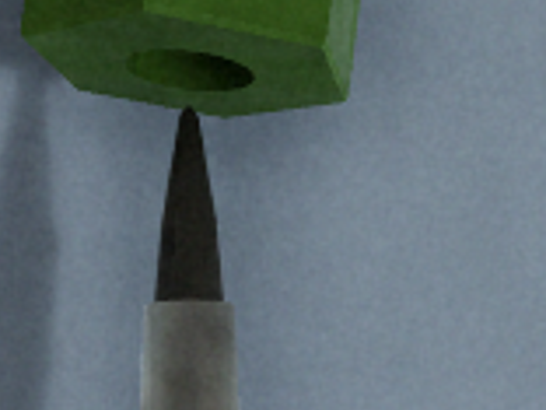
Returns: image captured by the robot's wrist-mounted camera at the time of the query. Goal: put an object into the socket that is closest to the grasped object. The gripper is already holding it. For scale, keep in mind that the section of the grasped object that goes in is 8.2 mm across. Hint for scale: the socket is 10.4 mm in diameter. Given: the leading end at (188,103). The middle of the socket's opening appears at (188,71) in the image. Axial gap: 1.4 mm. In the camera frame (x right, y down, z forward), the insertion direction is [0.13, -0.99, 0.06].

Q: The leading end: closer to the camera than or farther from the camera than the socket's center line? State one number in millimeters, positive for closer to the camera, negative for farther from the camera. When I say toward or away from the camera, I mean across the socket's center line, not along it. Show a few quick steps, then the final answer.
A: Leading end at (188,103), socket at (188,71)
Gap along the axis ≈ 1.4 mm
Pushed straight in, it lands at (190,86)
Its miss has a component of 15.2 px farther from the camera
Scale that way ≈ 3.55 px/mm
Offset = 15.2 / 3.55 = 4.3 mm
Final answer: -4.3
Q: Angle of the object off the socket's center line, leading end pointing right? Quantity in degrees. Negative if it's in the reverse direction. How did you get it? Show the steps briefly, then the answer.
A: Leading end at (188,103)
20 mm back along its center line: (189,344)
If it were straight, that would be at (157,343)
The difference has a component of 31.6 px right
At about 12.27 px/mm, that's 31.6 / 12.27 = 2.6 mm
Its back end leans asin(2.6 / 20) = 7° that way, so its leading end points left
Final answer: -7
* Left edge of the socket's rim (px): (122,63)
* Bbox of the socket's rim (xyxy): [123, 49, 254, 91]
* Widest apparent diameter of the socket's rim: 132 px
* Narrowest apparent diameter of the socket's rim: 39 px
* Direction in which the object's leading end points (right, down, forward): [0.00, -1.00, 0.08]
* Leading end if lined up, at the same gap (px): (186,88)
